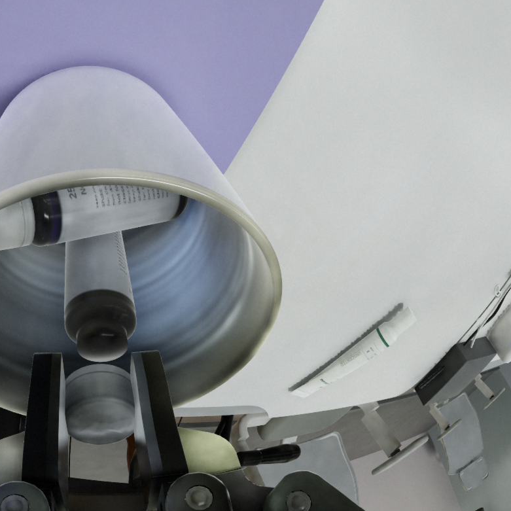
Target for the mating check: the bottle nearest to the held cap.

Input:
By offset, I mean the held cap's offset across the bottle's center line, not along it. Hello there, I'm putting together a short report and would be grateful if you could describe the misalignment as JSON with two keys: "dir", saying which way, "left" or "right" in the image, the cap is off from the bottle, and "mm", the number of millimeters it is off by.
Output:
{"dir": "left", "mm": 1.9}
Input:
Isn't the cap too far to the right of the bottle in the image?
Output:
No
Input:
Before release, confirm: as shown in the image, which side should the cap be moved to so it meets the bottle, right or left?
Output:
Right
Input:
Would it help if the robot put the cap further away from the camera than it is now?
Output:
No
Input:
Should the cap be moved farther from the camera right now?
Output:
No
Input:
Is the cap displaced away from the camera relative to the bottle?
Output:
Yes
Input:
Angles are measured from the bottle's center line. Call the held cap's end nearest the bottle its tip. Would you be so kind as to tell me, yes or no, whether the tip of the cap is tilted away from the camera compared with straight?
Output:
Yes
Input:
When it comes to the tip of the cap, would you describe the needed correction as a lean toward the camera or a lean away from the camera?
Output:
Toward
